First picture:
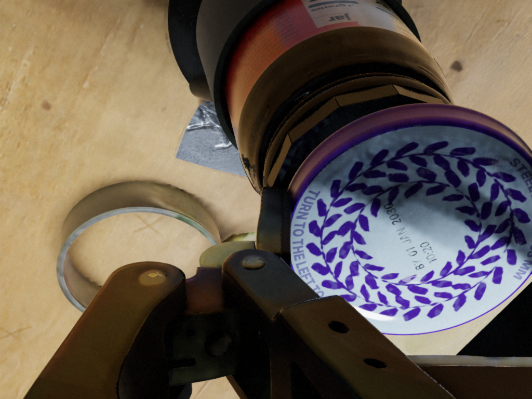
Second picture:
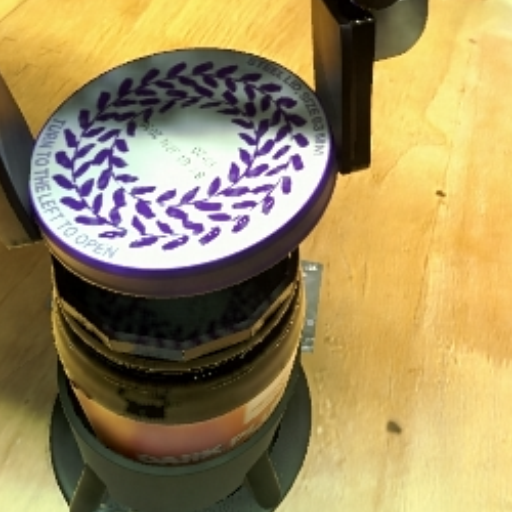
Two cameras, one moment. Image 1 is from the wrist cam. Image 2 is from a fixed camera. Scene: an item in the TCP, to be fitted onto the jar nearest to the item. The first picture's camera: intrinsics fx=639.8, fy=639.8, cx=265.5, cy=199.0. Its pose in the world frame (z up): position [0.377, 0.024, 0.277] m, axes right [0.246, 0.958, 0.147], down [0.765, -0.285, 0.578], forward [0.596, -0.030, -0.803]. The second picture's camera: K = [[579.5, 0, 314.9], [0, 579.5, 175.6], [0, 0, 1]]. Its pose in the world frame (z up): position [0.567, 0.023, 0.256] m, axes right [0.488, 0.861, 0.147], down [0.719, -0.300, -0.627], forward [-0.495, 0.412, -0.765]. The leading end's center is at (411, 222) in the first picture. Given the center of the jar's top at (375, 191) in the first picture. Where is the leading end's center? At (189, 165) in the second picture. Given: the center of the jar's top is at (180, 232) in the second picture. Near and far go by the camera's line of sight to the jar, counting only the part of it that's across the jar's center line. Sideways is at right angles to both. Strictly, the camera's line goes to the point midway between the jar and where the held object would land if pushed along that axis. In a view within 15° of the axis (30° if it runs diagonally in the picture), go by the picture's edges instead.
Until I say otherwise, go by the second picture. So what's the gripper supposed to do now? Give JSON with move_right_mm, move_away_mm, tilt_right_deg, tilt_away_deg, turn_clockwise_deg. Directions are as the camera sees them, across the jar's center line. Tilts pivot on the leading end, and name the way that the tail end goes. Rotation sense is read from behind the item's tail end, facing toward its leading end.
{"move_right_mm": -2.6, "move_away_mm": -4.3, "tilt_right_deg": 9, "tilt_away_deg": -2, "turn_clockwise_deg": 0}
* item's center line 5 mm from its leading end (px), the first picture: (414, 233)
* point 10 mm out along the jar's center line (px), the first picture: (385, 212)
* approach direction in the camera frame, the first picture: [-0.15, -0.58, 0.80]
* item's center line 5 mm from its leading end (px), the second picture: (185, 150)
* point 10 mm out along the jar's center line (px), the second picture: (179, 208)
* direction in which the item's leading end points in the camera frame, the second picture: [0.02, 0.64, 0.77]
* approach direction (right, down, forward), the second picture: [-0.15, 0.63, 0.76]
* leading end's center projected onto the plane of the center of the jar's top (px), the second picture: (190, 217)
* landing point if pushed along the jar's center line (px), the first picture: (387, 178)
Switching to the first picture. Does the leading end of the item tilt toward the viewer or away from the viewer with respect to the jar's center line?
away
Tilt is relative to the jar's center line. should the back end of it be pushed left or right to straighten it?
right
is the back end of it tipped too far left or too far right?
left
